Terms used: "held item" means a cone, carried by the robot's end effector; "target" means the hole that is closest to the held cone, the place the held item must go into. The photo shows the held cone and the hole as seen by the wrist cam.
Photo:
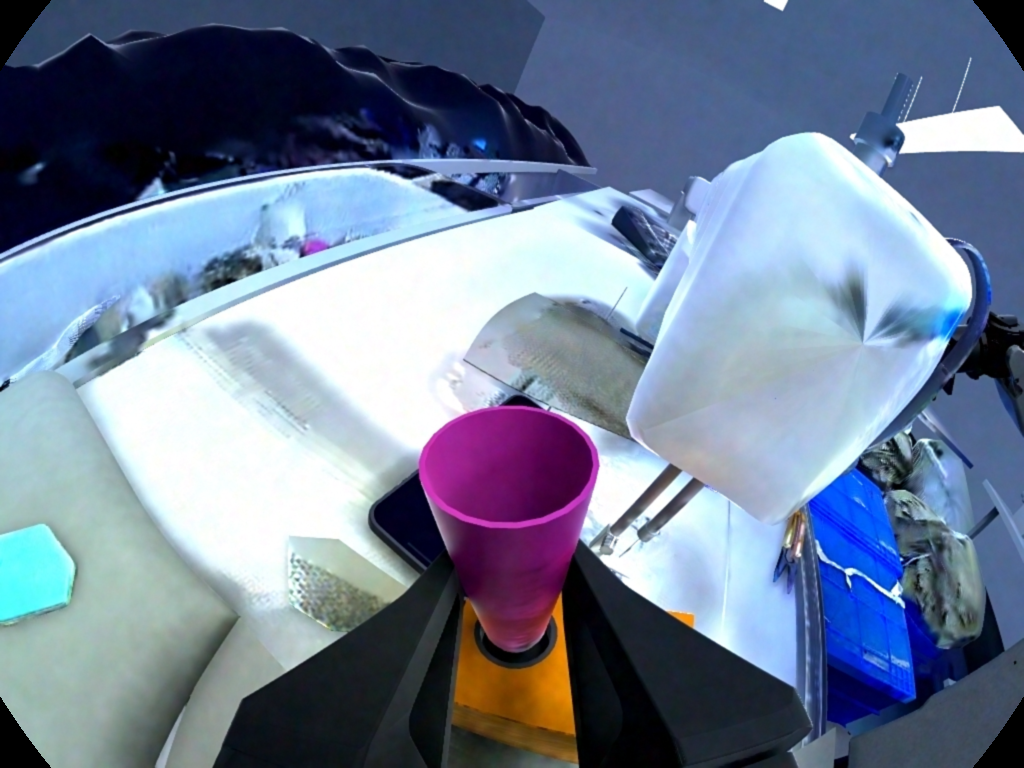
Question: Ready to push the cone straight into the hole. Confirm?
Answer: Yes. It's lined up and straight, so push it straight in.
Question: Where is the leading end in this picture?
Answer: (515, 631)
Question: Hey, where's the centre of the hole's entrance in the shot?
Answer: (515, 631)
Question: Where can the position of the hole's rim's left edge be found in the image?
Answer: (480, 630)
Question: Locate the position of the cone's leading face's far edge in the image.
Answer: (515, 609)
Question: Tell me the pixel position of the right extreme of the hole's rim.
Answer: (551, 631)
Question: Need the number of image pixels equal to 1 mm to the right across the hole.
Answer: 2.8
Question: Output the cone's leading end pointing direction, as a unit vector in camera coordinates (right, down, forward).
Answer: [0.02, 0.85, 0.53]
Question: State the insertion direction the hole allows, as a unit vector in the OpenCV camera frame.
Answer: [0.00, 0.85, 0.53]
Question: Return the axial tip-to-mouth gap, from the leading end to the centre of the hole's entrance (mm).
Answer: 1 mm
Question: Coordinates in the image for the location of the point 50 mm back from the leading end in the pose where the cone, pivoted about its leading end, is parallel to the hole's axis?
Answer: (517, 556)
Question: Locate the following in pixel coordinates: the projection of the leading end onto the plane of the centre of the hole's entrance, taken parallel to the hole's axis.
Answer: (515, 632)
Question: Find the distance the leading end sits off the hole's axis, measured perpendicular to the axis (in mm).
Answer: 1 mm
